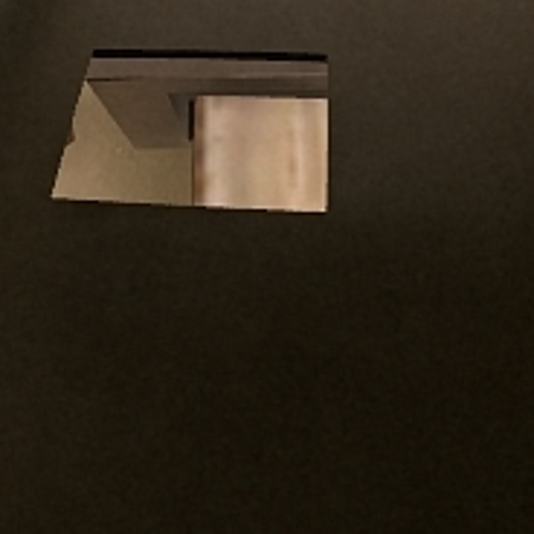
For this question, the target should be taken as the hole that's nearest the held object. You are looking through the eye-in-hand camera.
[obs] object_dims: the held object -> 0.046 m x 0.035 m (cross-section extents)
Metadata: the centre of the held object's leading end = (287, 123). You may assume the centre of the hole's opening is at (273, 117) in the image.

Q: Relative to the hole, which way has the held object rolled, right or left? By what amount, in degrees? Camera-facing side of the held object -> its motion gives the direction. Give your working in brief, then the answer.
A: Across its leading end, its midline runs from (194, 121) to (375, 125)
Matched to the hole, that would run from (194, 126) to (378, 121)
So it's rolled about 8° right
So: Right, 8 degrees
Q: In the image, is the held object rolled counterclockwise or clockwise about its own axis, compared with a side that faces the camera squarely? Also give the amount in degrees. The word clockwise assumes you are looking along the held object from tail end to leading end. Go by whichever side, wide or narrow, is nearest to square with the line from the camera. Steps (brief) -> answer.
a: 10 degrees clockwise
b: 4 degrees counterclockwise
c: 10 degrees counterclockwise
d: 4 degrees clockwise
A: Across its leading end, its midline runs from (194, 121) to (375, 125)
Square to the camera, that would run from (195, 127) to (379, 120)
So it's rolled about 10° clockwise
So: a
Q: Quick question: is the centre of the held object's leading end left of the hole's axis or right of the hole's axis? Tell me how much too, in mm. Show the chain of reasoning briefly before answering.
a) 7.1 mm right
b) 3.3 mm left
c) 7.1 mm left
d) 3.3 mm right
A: Leading end at (287, 123), hole at (273, 117)
Gap along the axis ≈ 2.7 mm
Pushed straight in, it lands at (286, 113)
Its miss has a component of 13.2 px right
Scale that way ≈ 3.97 px/mm
Offset = 13.2 / 3.97 = 3.3 mm
So: d
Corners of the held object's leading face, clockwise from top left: (196, 95), (397, 101), (357, 145), (192, 143)
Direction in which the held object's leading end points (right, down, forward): [-0.01, -0.96, 0.28]
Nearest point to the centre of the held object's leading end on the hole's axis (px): (274, 127)
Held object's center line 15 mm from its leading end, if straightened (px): (288, 182)
